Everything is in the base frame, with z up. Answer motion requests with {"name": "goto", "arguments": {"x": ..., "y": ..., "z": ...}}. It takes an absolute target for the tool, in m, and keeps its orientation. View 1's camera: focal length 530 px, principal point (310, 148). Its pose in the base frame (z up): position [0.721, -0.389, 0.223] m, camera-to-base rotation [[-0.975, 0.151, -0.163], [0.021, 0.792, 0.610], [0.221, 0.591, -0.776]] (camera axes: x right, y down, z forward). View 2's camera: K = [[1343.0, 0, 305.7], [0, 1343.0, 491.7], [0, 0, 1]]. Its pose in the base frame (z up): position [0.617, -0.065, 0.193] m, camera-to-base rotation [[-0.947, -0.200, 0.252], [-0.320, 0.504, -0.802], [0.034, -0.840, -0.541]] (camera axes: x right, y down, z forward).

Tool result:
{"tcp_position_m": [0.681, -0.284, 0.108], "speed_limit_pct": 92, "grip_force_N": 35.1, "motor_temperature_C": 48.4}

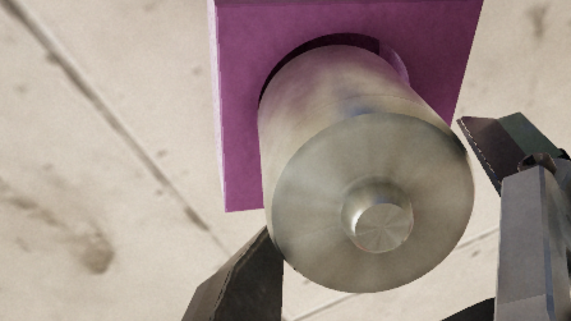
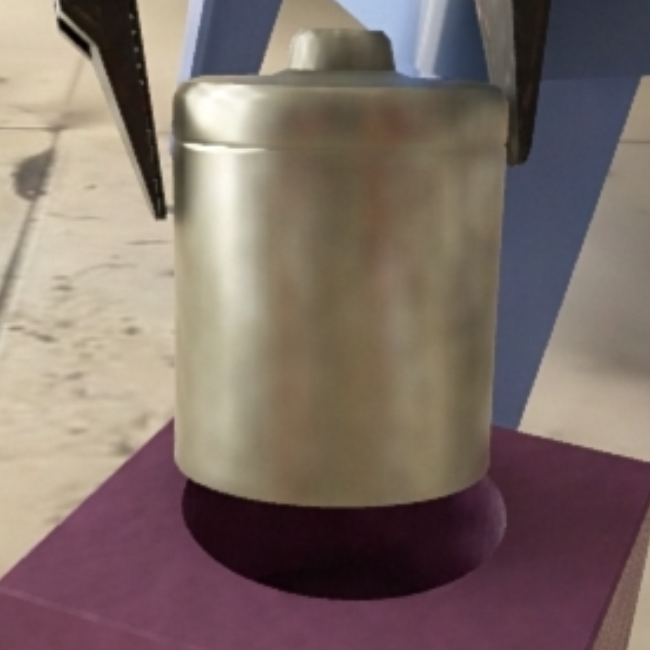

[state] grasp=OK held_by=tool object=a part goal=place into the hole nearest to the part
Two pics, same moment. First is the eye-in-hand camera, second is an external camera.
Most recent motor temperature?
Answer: 48.4 C

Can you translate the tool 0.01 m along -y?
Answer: {"name": "goto", "arguments": {"x": 0.681, "y": -0.294, "z": 0.108}}
